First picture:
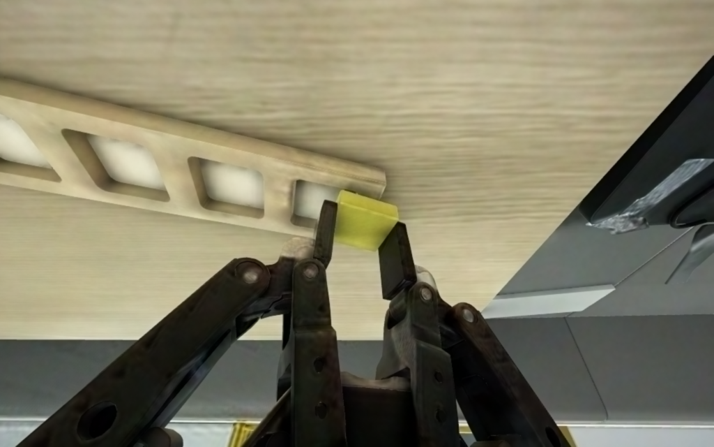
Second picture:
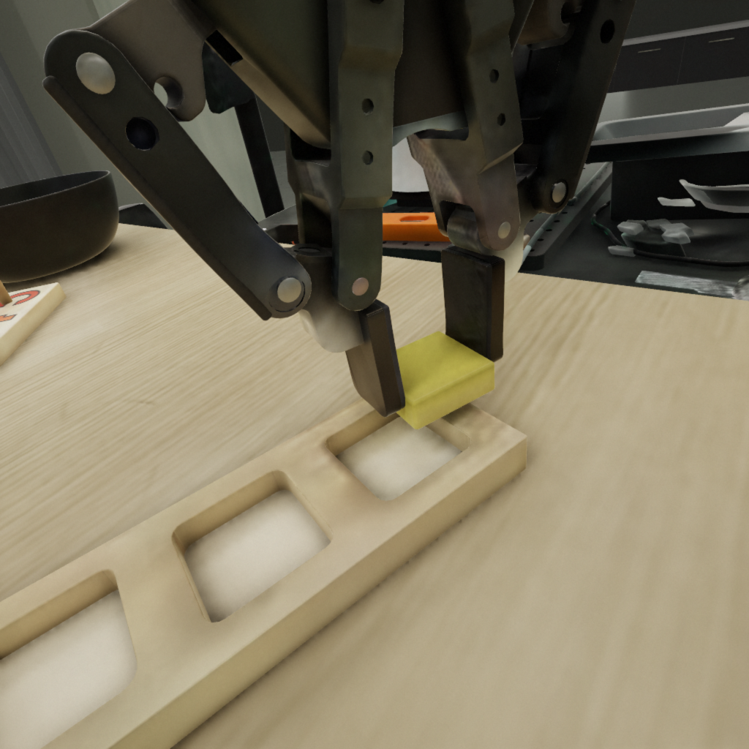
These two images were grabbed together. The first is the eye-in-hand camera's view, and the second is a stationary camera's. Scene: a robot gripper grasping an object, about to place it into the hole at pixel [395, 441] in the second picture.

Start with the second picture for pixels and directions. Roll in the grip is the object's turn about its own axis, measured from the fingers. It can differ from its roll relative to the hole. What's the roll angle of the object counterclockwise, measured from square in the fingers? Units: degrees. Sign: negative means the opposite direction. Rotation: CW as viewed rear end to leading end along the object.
0
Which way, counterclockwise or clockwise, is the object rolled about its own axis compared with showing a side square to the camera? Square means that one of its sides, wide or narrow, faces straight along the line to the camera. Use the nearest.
counterclockwise
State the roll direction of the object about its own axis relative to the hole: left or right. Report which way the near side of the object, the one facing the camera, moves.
left
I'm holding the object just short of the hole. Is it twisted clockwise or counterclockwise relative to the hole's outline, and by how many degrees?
Clockwise, 6 degrees.
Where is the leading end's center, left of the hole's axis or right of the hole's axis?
right
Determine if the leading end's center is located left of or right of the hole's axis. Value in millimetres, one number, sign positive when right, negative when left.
13
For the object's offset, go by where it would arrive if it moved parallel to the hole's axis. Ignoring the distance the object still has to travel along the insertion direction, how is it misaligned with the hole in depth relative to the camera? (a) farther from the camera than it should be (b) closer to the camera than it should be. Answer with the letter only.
a
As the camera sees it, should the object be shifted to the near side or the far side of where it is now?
the near side
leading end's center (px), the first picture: (359, 216)
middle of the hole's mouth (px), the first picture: (322, 209)
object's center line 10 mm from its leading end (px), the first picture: (359, 229)
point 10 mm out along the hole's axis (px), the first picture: (320, 222)
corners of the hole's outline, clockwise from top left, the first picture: (293, 177), (360, 192), (345, 234), (289, 224)
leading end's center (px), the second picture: (430, 389)
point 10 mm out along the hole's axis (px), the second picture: (391, 416)
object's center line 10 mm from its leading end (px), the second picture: (427, 364)
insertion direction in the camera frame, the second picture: [0.15, 0.82, 0.55]
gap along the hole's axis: 6 mm
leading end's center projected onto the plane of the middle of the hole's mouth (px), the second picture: (431, 402)
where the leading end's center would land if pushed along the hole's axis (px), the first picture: (359, 209)
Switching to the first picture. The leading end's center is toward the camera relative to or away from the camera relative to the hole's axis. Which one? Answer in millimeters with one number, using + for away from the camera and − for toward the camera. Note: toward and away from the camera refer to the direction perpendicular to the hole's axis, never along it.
-3
